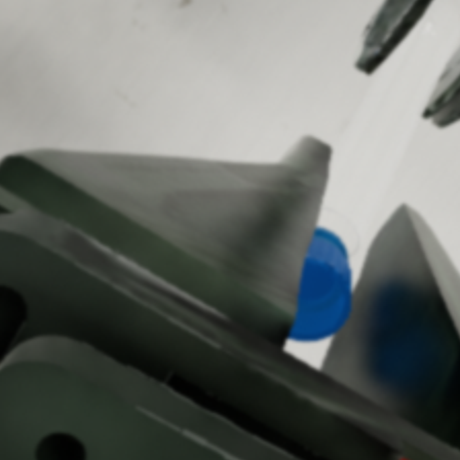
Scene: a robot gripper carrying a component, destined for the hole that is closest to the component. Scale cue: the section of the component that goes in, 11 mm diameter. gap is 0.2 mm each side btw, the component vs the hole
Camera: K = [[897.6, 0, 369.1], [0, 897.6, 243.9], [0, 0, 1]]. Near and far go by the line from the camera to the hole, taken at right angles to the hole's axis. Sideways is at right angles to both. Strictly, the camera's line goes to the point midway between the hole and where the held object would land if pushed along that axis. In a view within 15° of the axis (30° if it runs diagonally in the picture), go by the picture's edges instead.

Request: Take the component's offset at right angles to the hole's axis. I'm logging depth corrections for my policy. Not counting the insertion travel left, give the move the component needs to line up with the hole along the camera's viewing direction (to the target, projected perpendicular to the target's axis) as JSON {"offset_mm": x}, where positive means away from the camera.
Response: {"offset_mm": 7.7}
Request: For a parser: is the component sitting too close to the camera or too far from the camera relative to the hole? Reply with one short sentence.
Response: It is too close to the camera.
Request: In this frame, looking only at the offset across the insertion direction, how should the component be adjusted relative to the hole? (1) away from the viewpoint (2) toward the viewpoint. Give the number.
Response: 1
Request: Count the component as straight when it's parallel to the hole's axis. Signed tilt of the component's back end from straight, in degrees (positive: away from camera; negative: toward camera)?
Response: -28°
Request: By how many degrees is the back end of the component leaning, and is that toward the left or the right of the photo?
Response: 6°, toward the right.
